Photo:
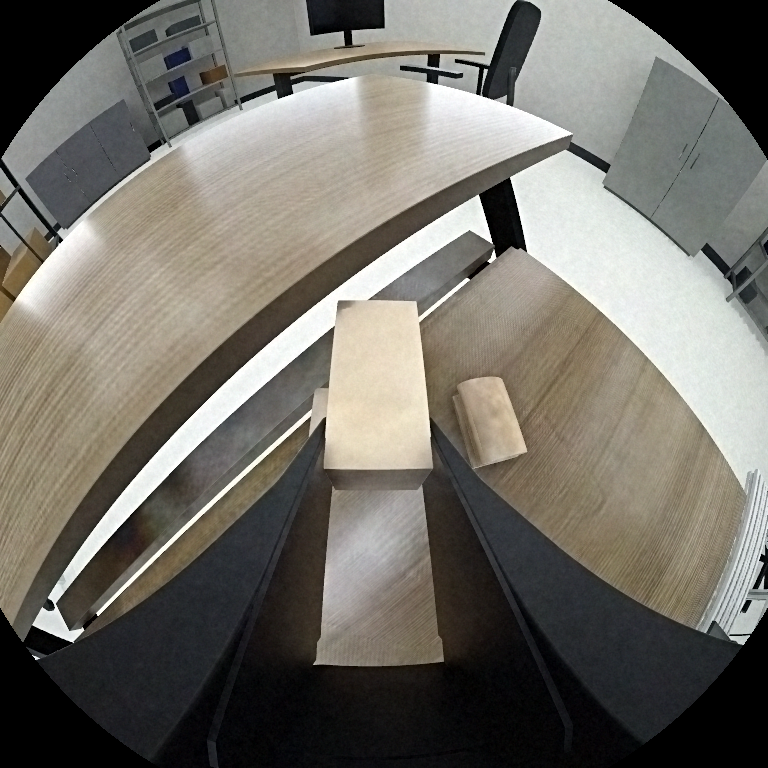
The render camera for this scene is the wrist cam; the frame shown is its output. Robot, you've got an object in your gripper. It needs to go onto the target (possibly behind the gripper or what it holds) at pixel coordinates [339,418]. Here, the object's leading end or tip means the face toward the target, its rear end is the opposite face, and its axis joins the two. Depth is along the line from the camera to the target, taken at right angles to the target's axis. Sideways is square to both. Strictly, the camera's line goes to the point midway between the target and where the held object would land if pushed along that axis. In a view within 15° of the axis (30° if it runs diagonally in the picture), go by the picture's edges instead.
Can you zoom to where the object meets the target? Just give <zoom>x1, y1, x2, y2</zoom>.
<zoom>240, 290, 460, 510</zoom>
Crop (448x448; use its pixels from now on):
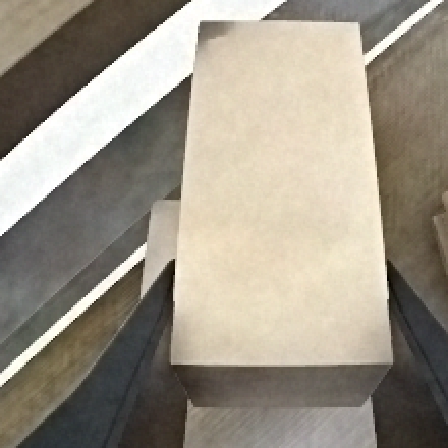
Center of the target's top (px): [203, 262]
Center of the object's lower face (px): [276, 247]
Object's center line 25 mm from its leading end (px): [279, 176]
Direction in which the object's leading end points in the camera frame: [-0.04, 0.52, 0.86]
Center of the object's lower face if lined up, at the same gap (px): [185, 230]
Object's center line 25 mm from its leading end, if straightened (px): [270, 198]
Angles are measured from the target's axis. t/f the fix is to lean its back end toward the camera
true
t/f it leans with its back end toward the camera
false
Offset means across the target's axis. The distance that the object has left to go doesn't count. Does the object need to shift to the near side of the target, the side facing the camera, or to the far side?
far
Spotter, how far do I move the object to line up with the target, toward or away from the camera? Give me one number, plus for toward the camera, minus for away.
-9.5 mm
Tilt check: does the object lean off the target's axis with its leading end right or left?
Left
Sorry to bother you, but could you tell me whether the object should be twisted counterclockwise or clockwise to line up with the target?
Clockwise
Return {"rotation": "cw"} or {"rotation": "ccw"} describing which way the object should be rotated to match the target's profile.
{"rotation": "cw"}
